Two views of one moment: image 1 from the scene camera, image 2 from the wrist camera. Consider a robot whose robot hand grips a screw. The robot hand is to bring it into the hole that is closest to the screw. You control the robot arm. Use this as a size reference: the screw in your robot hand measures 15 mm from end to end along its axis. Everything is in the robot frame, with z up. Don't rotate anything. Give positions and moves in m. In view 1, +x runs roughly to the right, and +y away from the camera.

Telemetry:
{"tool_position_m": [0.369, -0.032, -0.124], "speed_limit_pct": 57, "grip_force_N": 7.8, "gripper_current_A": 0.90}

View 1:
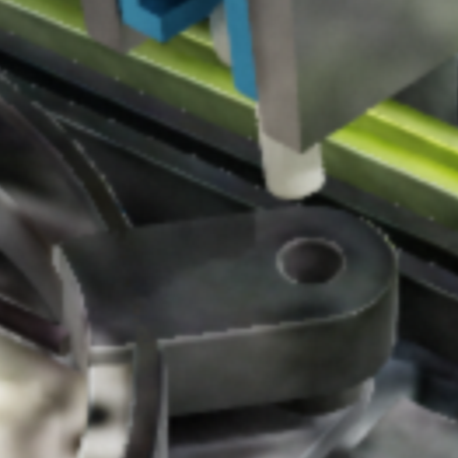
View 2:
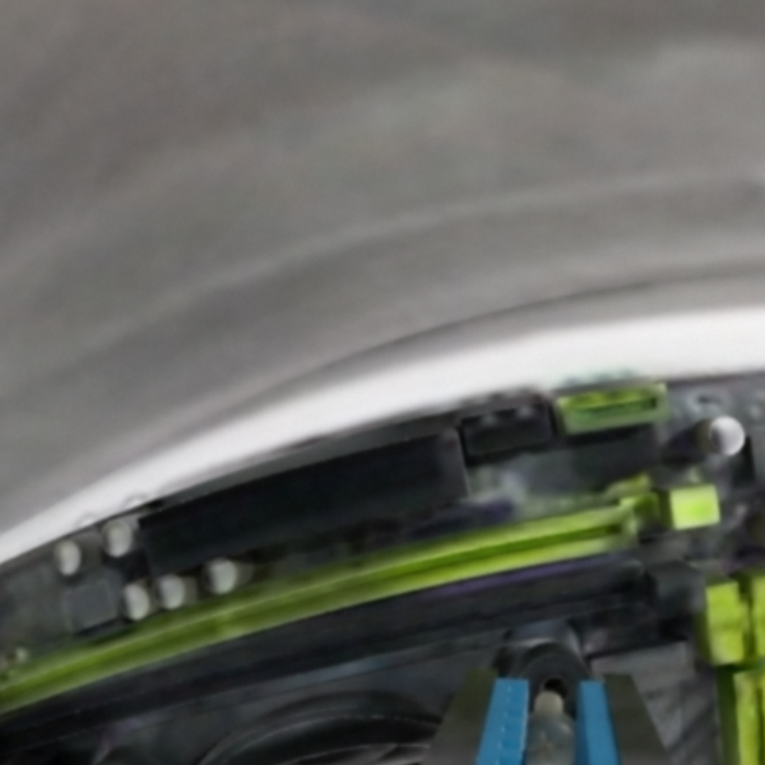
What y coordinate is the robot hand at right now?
-0.032 m
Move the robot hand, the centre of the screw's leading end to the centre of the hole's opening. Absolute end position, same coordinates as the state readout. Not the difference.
[0.370, -0.033, -0.130]
